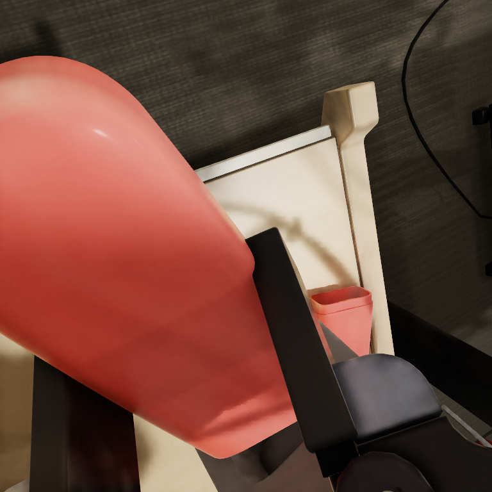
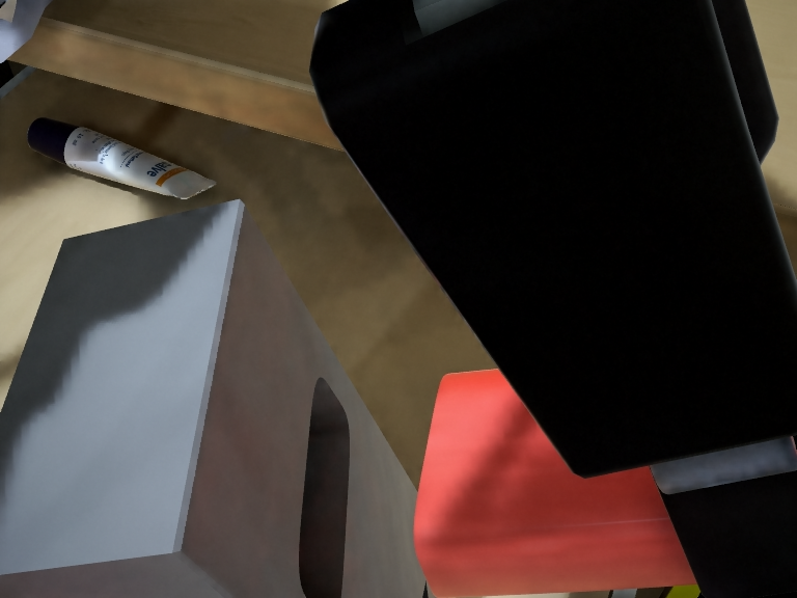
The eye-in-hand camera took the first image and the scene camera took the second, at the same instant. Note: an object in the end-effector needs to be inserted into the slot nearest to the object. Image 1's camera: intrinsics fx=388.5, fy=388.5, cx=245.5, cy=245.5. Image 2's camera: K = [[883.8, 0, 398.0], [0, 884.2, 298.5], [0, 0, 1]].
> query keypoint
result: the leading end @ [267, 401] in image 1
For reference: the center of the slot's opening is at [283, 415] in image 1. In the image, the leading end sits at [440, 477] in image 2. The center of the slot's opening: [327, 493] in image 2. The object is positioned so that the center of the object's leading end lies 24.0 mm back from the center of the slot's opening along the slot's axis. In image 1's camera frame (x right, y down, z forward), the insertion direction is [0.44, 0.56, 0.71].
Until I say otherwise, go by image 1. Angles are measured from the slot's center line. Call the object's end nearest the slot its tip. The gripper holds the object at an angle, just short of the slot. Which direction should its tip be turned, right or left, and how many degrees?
Right, 4 degrees
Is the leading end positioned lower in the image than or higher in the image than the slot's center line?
Lower
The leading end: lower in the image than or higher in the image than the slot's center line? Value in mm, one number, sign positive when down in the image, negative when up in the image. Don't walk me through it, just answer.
1.9
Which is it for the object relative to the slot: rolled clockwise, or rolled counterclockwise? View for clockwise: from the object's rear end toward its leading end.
Clockwise
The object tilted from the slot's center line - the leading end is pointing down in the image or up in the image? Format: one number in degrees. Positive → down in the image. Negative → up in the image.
2
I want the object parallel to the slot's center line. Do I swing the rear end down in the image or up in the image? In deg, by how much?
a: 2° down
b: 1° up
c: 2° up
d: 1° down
a
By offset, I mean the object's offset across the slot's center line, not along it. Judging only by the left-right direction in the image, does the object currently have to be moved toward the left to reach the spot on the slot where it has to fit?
Yes
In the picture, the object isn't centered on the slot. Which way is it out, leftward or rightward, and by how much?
Rightward, 4.3 mm
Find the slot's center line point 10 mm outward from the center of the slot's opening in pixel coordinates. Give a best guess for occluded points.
[272, 408]
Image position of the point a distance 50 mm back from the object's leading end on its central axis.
[187, 327]
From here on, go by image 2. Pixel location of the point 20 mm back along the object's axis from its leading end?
[547, 468]
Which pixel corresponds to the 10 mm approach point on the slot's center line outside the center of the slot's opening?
[375, 486]
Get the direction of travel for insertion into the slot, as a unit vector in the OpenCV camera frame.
[-0.96, 0.18, 0.23]
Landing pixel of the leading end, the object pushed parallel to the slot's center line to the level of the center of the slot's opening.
[318, 494]
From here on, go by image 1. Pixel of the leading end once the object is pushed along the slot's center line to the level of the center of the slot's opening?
[294, 420]
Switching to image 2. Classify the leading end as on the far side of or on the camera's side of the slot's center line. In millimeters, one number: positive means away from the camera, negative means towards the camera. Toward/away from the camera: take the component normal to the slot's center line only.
-4.7
